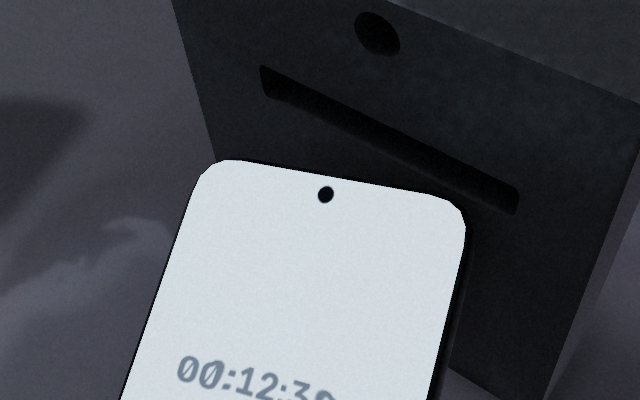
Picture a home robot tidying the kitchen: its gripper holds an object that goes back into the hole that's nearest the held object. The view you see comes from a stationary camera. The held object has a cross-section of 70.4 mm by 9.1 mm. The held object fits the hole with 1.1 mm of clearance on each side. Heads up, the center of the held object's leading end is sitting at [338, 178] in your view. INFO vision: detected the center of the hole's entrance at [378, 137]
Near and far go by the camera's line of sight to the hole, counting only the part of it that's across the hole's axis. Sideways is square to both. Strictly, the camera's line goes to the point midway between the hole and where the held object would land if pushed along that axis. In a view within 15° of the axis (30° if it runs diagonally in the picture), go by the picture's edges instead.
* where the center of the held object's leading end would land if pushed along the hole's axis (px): [365, 147]
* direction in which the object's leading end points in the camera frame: [0.28, -0.93, 0.26]
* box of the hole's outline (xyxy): [257, 62, 520, 221]
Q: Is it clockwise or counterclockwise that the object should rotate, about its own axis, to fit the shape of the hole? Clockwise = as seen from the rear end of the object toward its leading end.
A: clockwise
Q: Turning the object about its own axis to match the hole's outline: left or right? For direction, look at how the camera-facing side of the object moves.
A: right
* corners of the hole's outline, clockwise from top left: [257, 62], [520, 190], [514, 221], [263, 94]
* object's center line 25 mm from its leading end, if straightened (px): [272, 251]
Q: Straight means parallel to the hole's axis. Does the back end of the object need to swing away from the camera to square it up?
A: No
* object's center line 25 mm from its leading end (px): [308, 277]
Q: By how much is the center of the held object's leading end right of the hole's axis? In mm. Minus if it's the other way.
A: -0.8
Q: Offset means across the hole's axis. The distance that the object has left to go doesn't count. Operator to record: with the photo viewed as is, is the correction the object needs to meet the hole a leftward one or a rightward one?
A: Rightward
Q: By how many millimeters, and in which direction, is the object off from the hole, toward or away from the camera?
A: 7.5 mm away from the camera
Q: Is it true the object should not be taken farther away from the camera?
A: Yes
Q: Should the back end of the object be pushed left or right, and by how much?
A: Left, 24°
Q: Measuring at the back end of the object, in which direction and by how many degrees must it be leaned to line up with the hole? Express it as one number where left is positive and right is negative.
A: +24°
